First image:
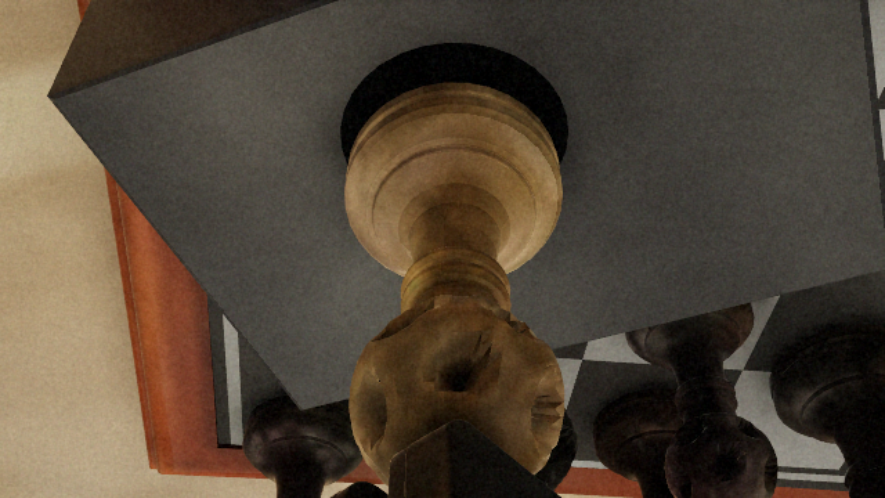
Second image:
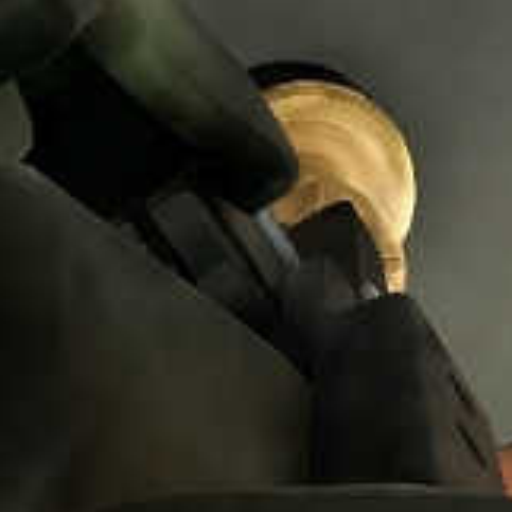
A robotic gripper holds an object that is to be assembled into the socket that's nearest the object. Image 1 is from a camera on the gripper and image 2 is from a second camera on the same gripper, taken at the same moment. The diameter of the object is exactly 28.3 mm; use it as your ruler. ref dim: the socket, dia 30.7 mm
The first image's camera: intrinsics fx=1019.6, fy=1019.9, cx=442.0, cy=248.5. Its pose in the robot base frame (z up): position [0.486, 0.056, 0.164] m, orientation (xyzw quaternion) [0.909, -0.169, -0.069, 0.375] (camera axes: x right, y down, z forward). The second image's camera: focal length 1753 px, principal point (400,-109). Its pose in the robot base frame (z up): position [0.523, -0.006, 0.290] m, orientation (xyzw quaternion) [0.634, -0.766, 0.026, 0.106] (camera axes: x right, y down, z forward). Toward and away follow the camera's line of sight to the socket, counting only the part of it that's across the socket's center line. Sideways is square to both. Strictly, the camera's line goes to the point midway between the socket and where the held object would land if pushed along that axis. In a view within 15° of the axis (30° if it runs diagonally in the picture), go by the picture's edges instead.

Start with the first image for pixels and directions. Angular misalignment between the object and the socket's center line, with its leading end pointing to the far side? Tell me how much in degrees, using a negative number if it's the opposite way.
8
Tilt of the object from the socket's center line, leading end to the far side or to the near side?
Far side
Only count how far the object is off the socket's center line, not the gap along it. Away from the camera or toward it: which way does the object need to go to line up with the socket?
toward
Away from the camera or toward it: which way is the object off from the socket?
away
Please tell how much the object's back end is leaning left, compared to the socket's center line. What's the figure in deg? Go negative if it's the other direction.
-1
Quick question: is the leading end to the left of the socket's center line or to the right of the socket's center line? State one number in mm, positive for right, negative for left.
0
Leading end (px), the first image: (452,173)
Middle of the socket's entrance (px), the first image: (454,139)
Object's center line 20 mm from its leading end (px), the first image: (456,263)
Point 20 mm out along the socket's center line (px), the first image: (455,242)
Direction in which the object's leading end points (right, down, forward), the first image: [-0.01, -0.59, 0.80]
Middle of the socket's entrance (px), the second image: (285,171)
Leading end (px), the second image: (308,182)
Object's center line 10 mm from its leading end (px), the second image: (308,199)
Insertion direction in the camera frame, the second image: [-0.19, -0.09, 0.98]
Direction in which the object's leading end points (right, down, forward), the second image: [-0.05, -0.06, 1.00]
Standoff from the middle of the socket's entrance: 4 mm
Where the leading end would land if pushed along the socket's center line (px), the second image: (304,175)
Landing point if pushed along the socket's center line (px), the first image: (452,155)
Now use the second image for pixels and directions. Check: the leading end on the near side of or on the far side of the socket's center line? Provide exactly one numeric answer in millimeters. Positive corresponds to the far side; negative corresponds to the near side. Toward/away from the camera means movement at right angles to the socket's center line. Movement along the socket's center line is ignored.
2
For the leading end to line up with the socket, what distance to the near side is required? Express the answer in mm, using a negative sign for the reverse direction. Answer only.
2
